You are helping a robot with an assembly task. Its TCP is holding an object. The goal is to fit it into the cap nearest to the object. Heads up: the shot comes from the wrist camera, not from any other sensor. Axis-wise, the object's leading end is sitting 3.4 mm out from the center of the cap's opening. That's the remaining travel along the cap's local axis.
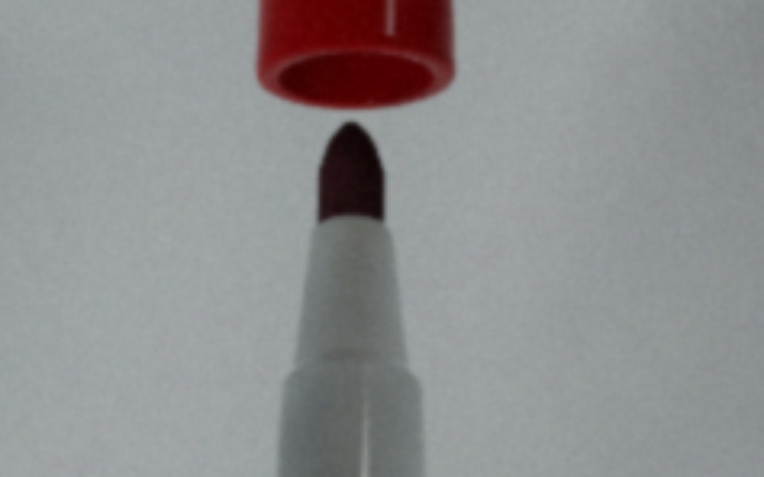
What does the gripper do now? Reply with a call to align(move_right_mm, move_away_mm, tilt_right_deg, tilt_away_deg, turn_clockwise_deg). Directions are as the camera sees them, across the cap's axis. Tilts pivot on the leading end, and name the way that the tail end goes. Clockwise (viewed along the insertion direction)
align(0.3, 0.5, 0, 16, 0)
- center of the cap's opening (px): (355, 80)
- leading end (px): (351, 125)
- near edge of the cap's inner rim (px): (355, 54)
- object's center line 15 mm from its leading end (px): (351, 320)
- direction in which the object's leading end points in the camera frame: [0.01, -0.93, 0.37]
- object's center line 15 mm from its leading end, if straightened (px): (350, 340)
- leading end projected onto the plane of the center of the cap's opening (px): (351, 77)
